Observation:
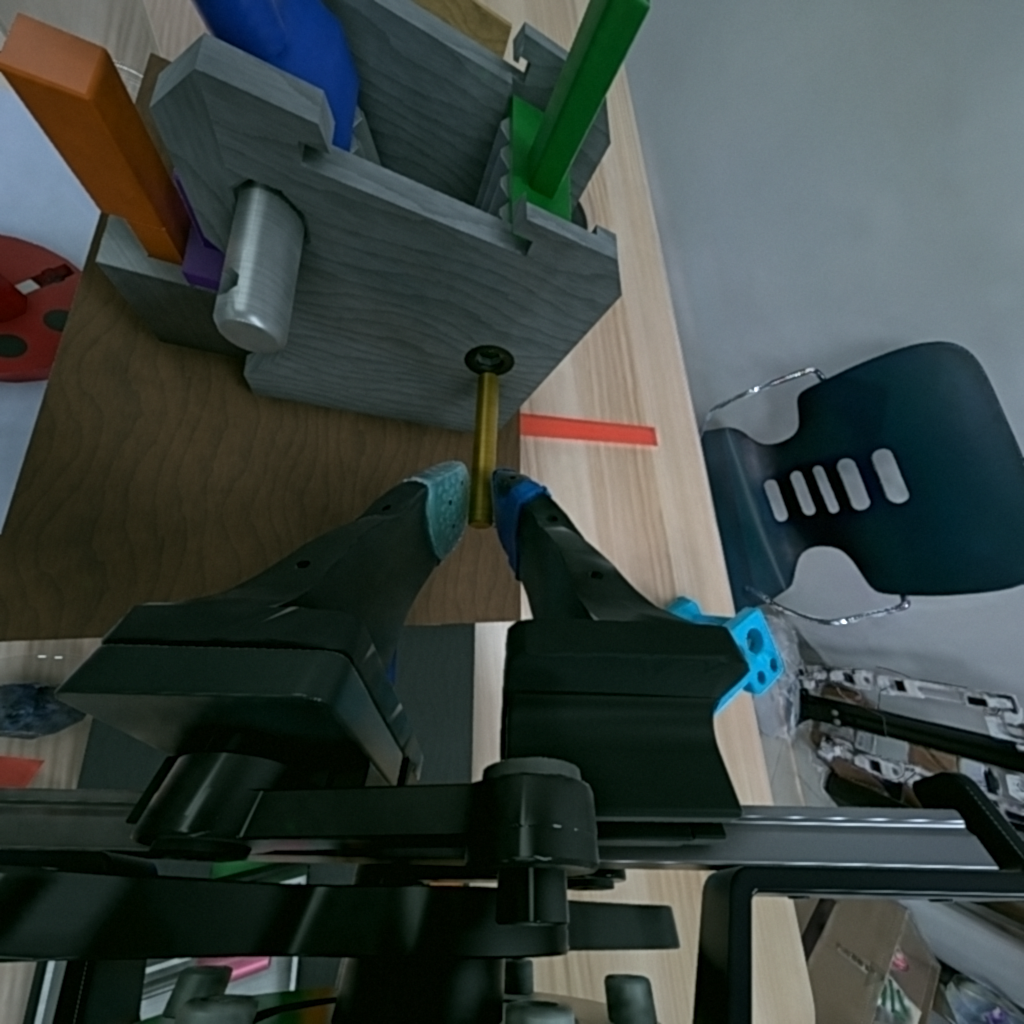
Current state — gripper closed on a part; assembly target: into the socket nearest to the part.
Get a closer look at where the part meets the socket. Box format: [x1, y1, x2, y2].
[440, 320, 580, 460]
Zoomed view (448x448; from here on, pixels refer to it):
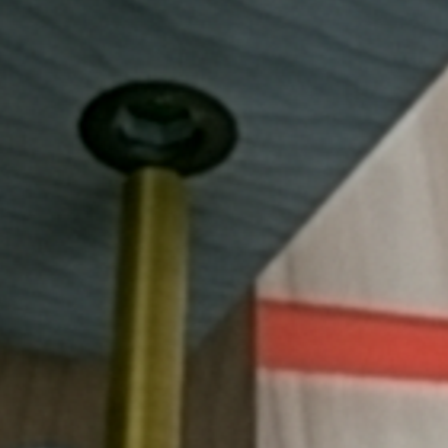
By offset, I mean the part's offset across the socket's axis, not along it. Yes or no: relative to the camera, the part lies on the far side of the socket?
Yes
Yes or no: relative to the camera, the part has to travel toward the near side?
Yes
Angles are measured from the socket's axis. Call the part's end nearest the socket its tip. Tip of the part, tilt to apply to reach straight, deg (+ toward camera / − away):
10°
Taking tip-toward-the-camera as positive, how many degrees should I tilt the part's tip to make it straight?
10 degrees
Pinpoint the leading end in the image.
x=155, y=189
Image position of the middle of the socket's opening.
x=159, y=132
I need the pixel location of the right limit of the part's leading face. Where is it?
x=188, y=192
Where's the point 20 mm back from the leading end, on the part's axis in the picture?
x=147, y=328
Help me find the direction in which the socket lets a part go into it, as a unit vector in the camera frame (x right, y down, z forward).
[0.02, -0.98, 0.21]
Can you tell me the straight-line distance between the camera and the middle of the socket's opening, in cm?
13.6 cm
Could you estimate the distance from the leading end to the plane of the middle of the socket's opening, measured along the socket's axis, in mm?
1.1
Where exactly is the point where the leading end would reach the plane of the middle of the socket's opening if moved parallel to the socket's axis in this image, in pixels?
x=155, y=181
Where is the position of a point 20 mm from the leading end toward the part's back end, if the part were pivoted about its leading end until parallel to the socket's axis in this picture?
x=149, y=344
